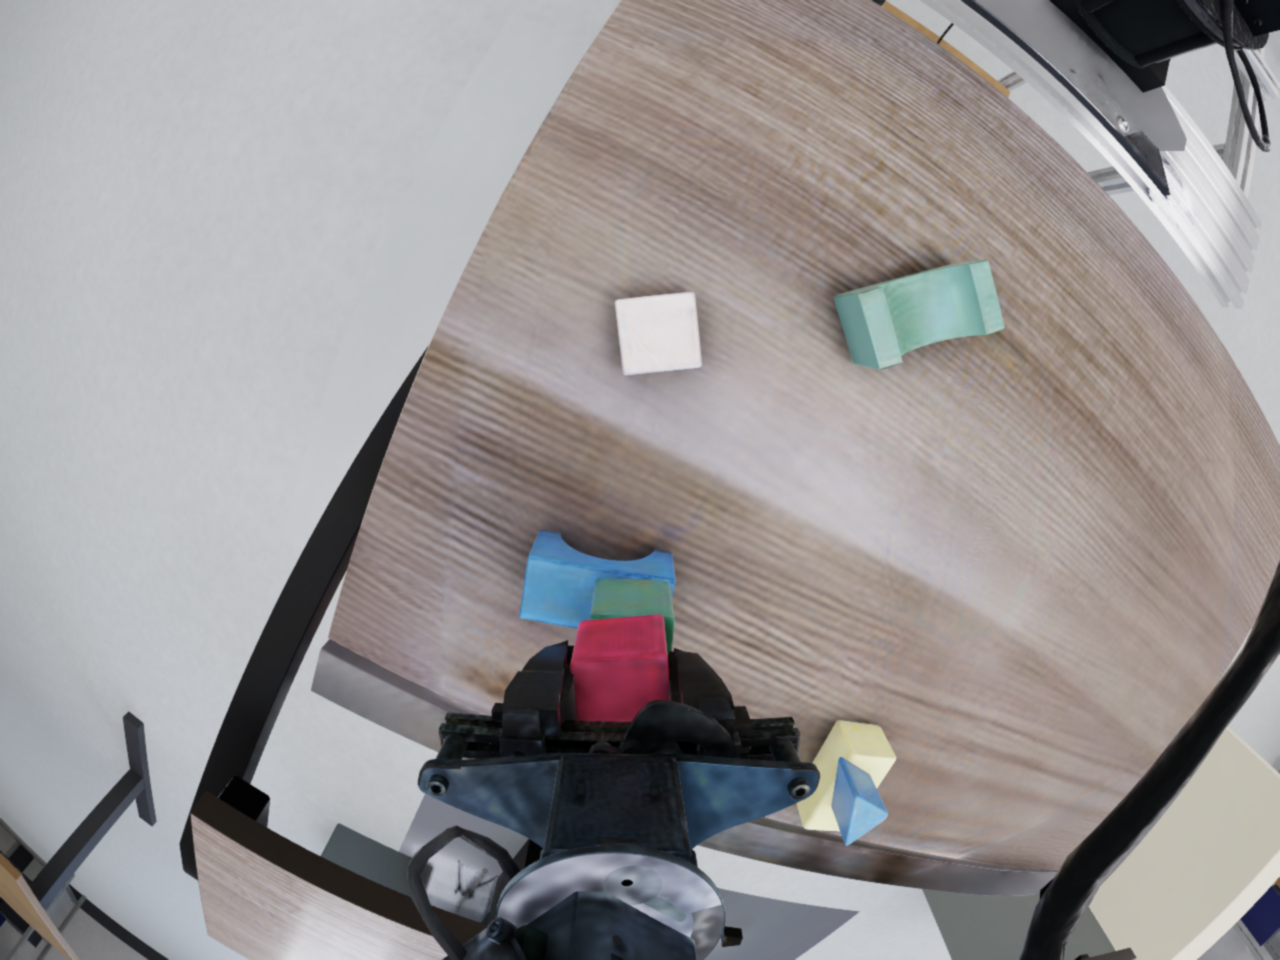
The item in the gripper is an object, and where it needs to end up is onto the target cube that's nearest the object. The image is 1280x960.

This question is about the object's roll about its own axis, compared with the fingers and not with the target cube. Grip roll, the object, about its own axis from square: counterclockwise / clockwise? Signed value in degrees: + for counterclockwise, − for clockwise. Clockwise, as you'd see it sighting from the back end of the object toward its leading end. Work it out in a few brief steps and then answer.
Across its leading end, its midline runs from [582, 656] to [665, 650]
Square in the fingers, that would run from [581, 652] to [665, 654]
So it's rolled about 5° counterclockwise
Answer: 5
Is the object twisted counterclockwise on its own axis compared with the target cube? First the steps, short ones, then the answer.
Across its leading end, its midline runs from [582, 656] to [665, 650]
Matched to the target cube, that would run from [581, 652] to [665, 654]
So it's rolled about 6° counterclockwise
Answer: yes
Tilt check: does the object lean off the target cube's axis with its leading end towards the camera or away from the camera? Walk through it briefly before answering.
Leading end at [623, 653]
20 mm back along its center line: [623, 684]
If it were straight, that would be at [622, 687]
The difference has a component of 3.1 px towards the camera
At about 2.44 px/mm, that's 3.1 / 2.44 = 1.3 mm
Its back end leans asin(1.3 / 20) = 4° that way, so its leading end points away from the camera
Answer: away
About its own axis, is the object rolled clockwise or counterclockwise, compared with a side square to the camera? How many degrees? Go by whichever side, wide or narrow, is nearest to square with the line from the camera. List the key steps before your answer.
Across its leading end, its midline runs from [582, 656] to [665, 650]
Square to the camera, that would run from [581, 652] to [665, 654]
So it's rolled about 6° counterclockwise
Answer: 6 degrees counterclockwise
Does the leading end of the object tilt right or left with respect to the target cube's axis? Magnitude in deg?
1 degree left
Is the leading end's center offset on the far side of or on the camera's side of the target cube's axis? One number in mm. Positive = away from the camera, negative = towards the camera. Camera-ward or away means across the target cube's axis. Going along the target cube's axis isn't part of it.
0.2
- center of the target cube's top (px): [630, 651]
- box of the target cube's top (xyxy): [589, 613, 675, 685]
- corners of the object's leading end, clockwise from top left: [577, 617], [663, 612], [667, 686], [586, 691]
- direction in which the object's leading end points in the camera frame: [-0.02, -0.21, 0.98]
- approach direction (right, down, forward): [0.00, -0.27, 0.96]
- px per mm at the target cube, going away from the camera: 2.3
